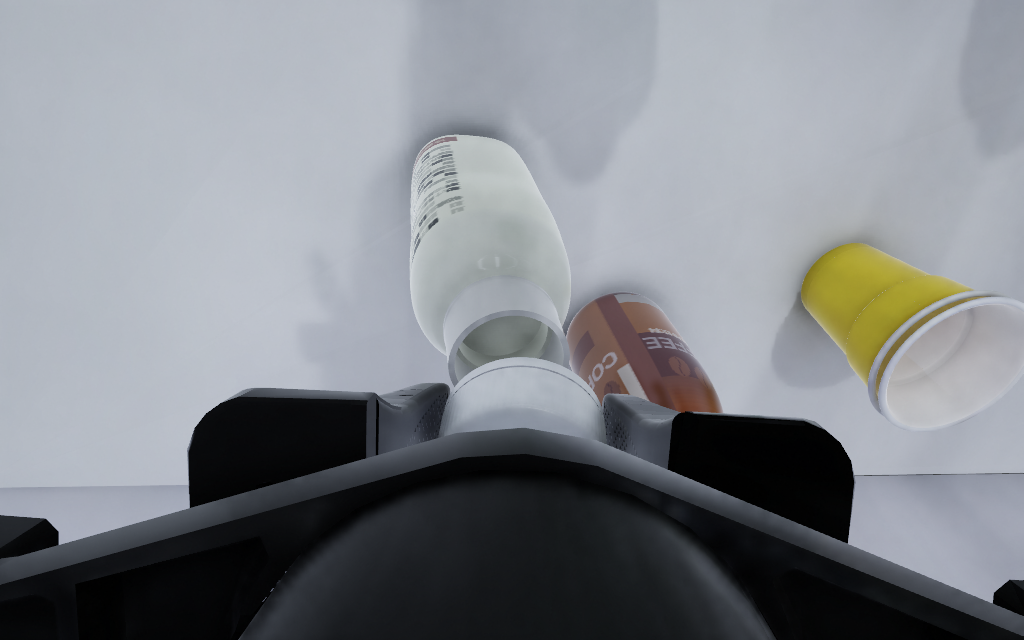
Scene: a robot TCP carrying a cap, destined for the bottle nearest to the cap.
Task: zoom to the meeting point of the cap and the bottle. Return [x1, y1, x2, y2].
[400, 260, 660, 520]
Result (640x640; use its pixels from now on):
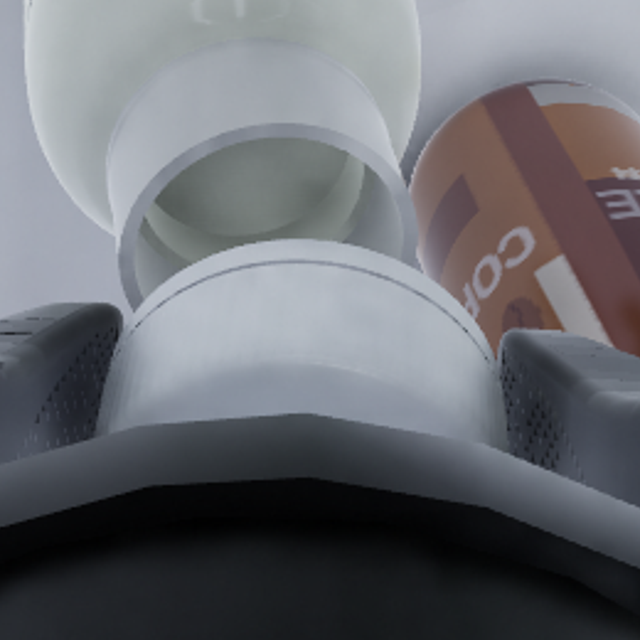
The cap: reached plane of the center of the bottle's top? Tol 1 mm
no
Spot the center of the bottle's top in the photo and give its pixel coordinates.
(270, 253)
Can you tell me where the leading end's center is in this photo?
(303, 409)
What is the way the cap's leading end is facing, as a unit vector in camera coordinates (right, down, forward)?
[0.06, -0.46, 0.89]
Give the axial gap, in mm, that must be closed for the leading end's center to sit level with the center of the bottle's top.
23 mm
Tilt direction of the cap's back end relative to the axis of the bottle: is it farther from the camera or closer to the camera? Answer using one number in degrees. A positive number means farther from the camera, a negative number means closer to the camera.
-6.1
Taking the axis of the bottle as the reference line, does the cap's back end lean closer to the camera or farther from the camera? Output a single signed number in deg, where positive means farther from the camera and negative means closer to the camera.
-6.1
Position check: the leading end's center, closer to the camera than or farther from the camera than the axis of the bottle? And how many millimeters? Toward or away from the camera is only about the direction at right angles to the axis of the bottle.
farther, 3 mm
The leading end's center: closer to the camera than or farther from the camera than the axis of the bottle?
farther
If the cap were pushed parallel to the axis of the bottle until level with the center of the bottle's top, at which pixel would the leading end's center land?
(270, 273)
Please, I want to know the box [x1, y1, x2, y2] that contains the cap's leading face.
[107, 239, 503, 559]
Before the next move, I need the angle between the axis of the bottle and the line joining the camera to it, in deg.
36.4°
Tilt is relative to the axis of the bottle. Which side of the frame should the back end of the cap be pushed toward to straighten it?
Right
